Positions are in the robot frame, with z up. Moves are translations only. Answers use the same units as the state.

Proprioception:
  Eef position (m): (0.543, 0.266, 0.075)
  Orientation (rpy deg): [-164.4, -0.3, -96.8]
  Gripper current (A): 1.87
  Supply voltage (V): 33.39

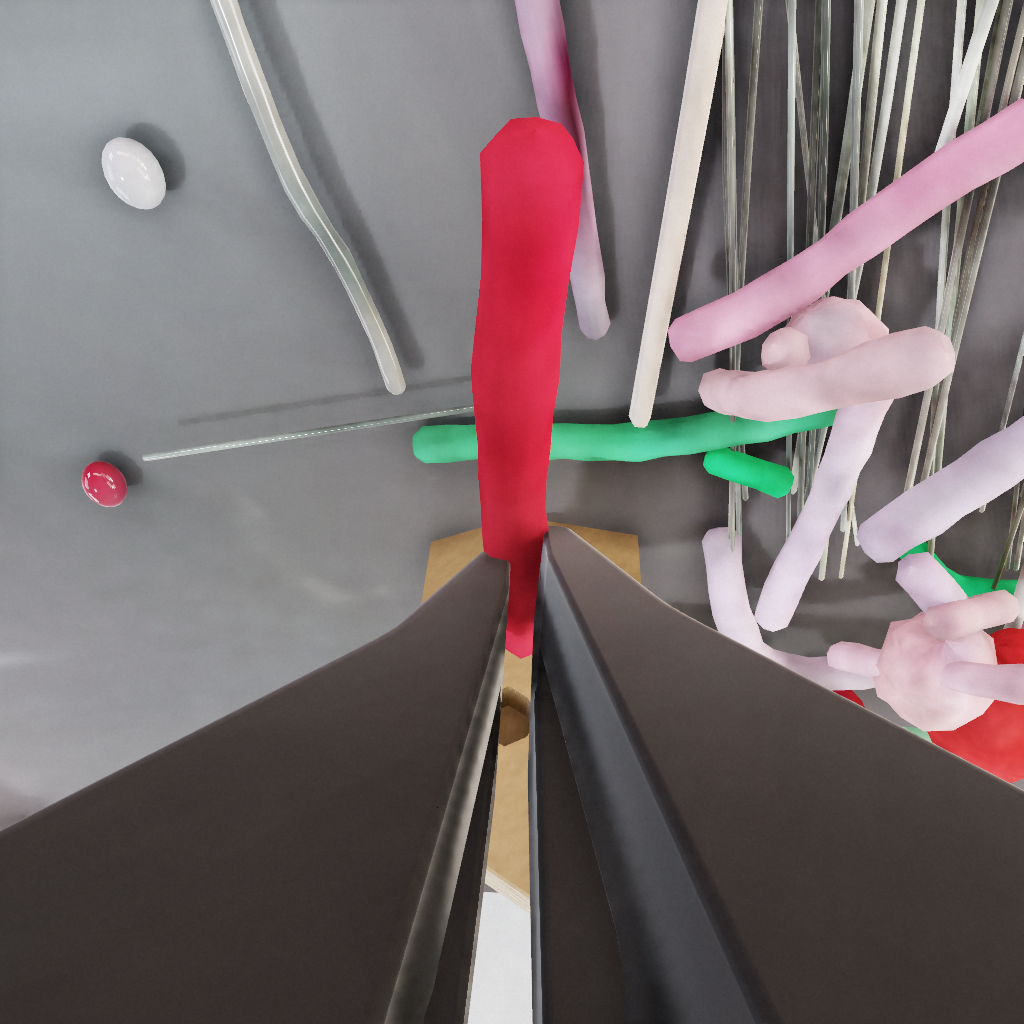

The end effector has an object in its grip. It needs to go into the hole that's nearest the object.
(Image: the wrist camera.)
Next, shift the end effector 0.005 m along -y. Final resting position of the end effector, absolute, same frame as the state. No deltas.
(0.543, 0.261, 0.075)

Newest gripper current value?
1.87 A
